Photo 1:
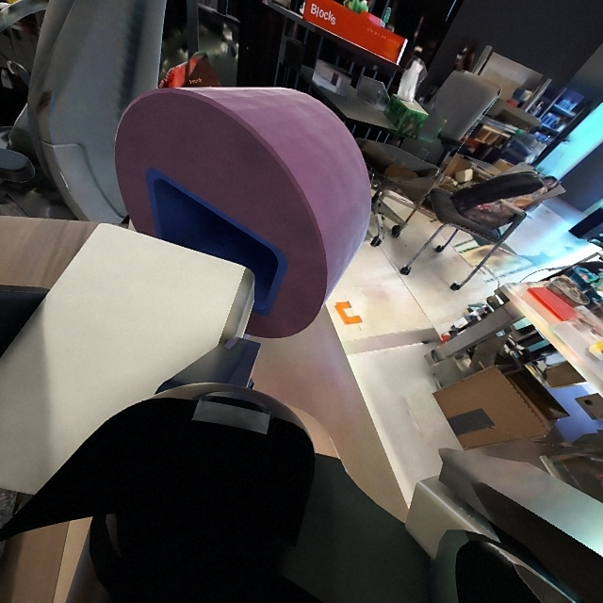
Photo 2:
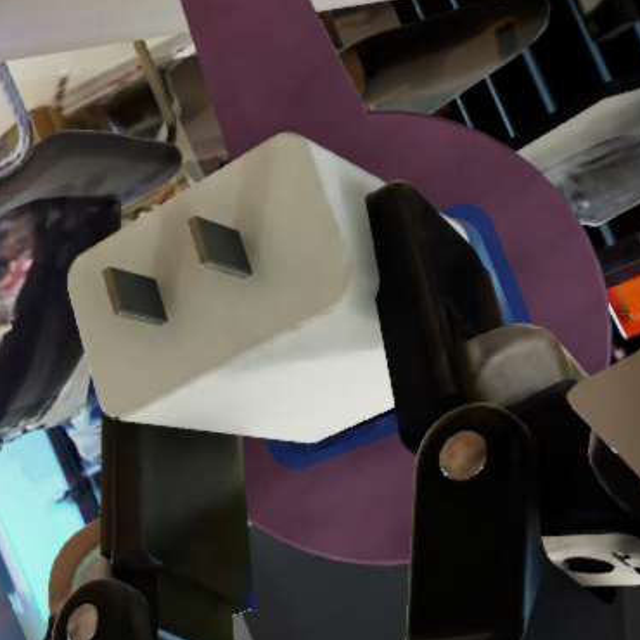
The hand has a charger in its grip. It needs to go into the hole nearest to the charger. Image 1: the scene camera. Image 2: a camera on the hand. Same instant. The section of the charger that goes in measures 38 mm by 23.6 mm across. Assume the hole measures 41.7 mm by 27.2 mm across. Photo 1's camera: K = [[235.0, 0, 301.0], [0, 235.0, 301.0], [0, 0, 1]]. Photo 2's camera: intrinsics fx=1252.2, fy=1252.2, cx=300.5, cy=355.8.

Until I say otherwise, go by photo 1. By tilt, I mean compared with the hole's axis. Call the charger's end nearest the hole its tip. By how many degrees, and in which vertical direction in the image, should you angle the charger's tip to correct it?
26° down
